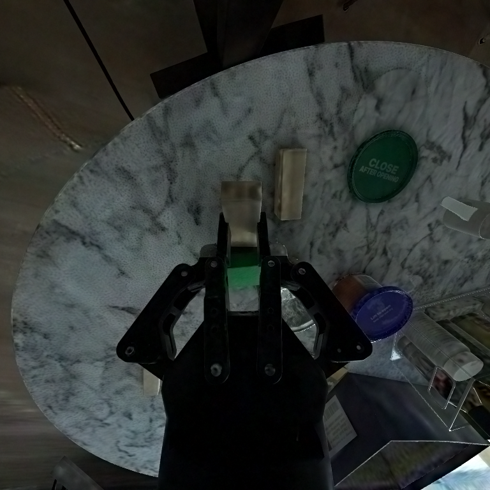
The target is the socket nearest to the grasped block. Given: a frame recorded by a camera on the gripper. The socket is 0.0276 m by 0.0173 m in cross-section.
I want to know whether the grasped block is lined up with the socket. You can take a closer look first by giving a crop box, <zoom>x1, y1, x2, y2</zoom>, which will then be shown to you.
<zoom>190, 160, 320, 290</zoom>
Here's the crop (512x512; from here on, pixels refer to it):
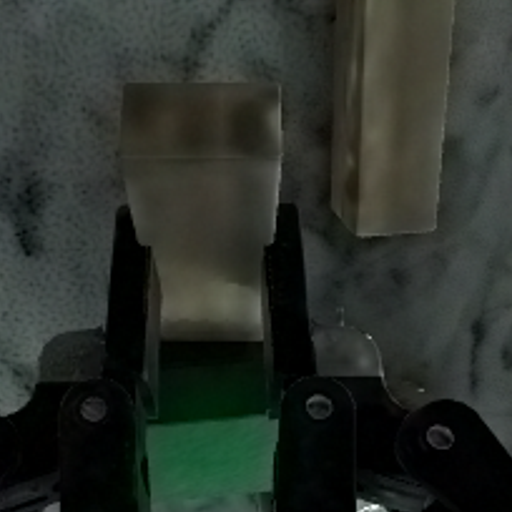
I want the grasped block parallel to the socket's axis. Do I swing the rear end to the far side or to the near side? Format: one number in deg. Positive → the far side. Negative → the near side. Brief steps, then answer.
Leading end at (212, 313)
50 mm back along its center line: (205, 205)
If it were straight, that would be at (224, 173)
The difference has a component of 30.8 px to the near side
At about 4.13 px/mm, that's 30.8 / 4.13 = 7.5 mm
Its rear end leans asin(7.5 / 50) = 9° that way, so its leading end points to the far side
Final answer: 9
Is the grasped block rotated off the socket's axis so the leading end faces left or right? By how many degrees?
right, 3°
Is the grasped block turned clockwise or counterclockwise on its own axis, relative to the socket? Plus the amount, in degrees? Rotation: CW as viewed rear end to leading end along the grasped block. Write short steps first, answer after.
Across its leading end, its midline runs from (161, 313) to (264, 313)
Matched to the socket, that would run from (161, 320) to (263, 307)
So it's rolled about 8° clockwise
Final answer: clockwise, 8°
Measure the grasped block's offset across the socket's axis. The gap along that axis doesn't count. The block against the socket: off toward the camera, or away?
away
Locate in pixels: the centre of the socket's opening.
(204, 328)
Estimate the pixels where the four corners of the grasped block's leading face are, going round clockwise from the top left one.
(162, 286), (263, 286), (264, 341), (160, 341)
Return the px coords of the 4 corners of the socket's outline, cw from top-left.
(144, 302), (255, 293), (266, 354), (150, 364)
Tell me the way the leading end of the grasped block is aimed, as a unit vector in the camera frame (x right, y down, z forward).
[0.02, 0.38, 0.93]
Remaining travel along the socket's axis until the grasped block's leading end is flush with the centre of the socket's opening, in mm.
1.9 mm
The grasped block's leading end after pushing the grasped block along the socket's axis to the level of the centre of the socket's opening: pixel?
(212, 317)
